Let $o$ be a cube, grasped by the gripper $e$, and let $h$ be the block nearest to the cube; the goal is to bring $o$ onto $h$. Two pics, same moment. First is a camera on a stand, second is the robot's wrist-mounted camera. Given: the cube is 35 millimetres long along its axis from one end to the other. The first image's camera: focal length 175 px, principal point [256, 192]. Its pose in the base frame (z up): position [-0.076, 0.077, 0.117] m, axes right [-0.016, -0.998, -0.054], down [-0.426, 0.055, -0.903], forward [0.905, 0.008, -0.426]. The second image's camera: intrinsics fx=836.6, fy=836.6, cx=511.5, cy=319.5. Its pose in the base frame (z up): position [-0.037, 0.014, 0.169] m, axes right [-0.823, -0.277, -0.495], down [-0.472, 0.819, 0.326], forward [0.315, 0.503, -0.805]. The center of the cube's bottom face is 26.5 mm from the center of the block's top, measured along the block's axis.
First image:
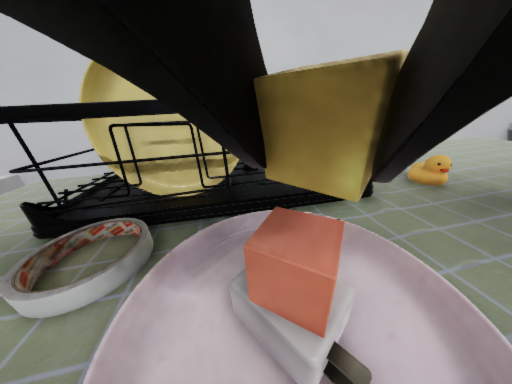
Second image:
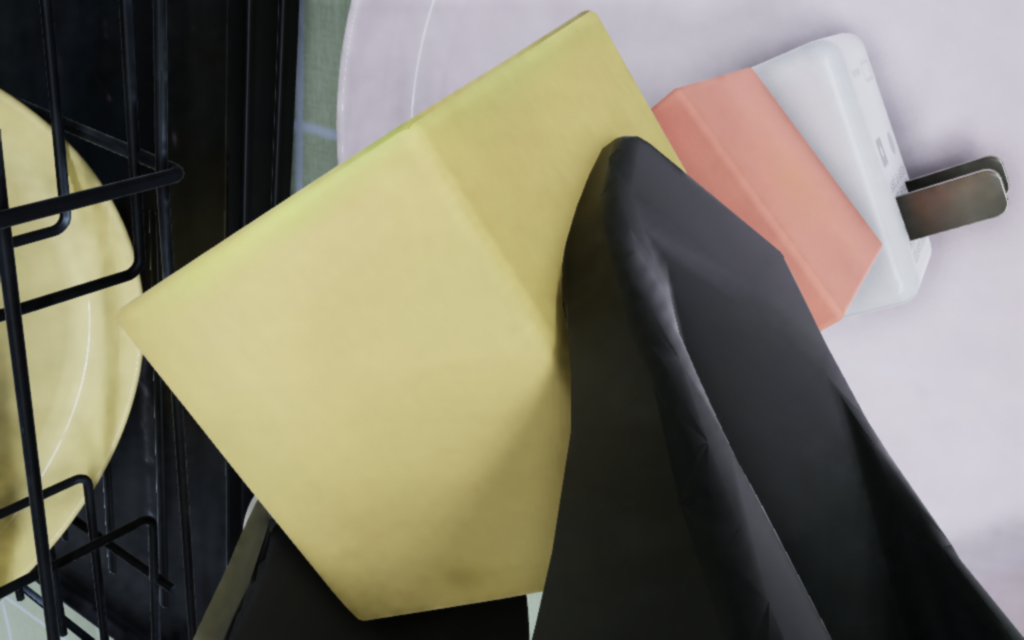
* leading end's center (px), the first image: [323, 168]
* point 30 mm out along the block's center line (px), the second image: [549, 357]

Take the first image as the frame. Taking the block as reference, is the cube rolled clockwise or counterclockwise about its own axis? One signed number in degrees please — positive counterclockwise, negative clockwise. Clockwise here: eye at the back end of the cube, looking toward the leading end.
-11

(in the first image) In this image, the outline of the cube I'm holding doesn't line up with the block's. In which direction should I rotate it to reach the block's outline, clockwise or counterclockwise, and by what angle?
Counterclockwise, 11°.
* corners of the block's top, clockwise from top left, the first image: [275, 205], [345, 220], [337, 279], [242, 245]
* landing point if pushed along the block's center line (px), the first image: [317, 222]
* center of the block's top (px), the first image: [297, 232]
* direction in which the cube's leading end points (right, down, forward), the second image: [0.38, -0.48, 0.79]
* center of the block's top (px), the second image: [652, 276]

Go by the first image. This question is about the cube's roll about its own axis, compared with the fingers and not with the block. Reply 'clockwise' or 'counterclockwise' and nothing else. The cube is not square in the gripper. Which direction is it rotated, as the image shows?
clockwise

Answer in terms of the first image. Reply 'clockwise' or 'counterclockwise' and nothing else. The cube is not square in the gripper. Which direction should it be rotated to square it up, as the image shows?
counterclockwise
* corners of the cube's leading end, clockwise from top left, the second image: [344, 166], [594, 0], [770, 315], [507, 407]
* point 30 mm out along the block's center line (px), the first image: [301, 165]
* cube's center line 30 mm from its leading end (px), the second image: [406, 394]

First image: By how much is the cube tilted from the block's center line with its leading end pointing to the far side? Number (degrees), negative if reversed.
11

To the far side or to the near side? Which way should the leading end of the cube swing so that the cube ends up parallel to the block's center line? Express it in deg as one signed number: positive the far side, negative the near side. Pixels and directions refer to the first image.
-11
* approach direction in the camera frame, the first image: [0.05, 0.90, 0.43]

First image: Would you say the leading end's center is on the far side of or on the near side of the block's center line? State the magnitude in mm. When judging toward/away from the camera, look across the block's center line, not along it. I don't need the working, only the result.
far side, 9.4 mm

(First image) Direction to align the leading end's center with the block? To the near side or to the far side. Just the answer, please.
near side

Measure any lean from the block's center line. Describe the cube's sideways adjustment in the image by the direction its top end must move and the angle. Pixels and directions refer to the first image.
Right, 3°

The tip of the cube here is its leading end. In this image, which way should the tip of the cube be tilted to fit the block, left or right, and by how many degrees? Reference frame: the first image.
Left, 3 degrees
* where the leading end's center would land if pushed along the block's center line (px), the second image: [638, 185]
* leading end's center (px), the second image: [544, 235]

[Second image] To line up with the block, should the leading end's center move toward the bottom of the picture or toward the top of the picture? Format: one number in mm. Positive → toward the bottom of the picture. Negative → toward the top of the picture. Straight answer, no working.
12.0

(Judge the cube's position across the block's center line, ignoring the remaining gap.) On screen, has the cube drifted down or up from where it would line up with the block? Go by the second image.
Up
